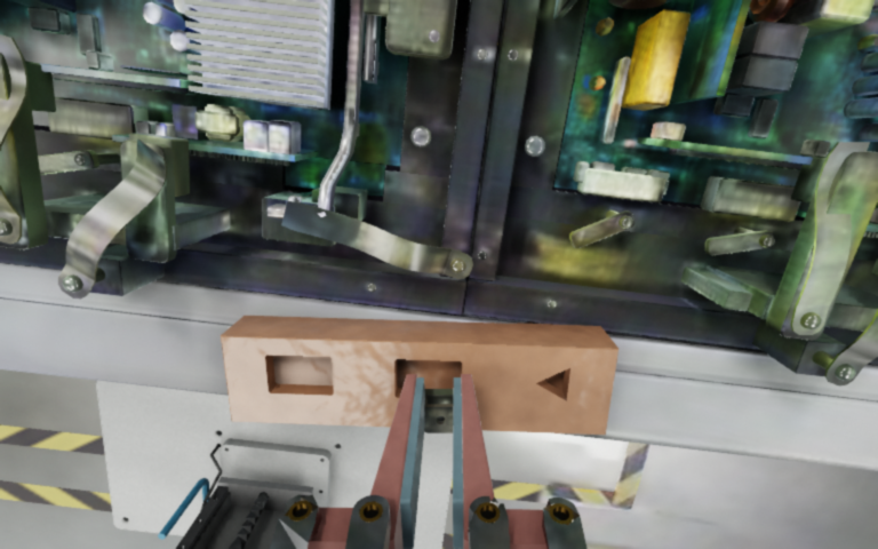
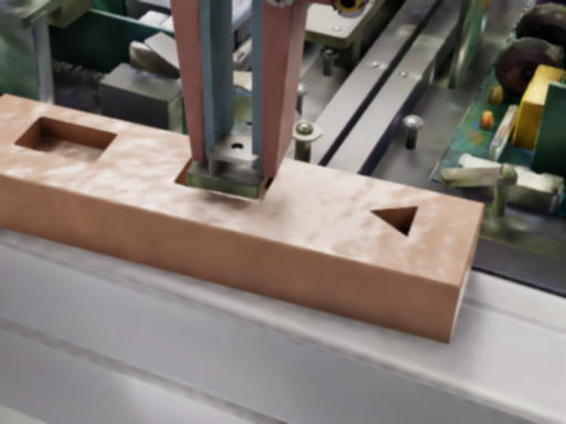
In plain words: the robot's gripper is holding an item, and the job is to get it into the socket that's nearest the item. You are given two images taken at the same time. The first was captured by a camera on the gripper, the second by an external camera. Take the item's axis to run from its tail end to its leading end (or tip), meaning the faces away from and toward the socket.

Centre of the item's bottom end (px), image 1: (435, 401)
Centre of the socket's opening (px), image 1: (428, 379)
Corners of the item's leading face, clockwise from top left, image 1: (407, 388), (461, 388), (462, 414), (409, 415)
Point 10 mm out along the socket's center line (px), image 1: (426, 392)
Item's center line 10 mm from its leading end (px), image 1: (434, 415)
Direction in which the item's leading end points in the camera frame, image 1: [0.03, -0.28, 0.96]
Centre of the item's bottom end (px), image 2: (228, 181)
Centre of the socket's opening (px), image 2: (226, 176)
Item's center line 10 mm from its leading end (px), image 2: (228, 154)
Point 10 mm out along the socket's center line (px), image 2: (226, 151)
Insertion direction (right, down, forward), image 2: [-0.05, 0.79, 0.61]
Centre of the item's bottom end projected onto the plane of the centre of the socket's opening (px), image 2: (227, 193)
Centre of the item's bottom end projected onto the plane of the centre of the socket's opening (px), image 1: (435, 396)
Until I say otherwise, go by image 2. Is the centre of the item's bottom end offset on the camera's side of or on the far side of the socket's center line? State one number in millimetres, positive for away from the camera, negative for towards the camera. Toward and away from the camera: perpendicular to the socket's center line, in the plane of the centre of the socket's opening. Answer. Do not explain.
-8.6
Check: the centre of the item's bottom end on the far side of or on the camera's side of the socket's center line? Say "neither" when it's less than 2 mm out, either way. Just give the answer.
Camera's side
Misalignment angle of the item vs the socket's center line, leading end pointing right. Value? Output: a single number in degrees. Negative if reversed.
0
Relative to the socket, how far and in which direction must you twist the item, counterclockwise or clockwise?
Twist it 3° clockwise.
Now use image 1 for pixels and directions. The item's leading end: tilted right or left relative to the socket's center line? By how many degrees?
1° right
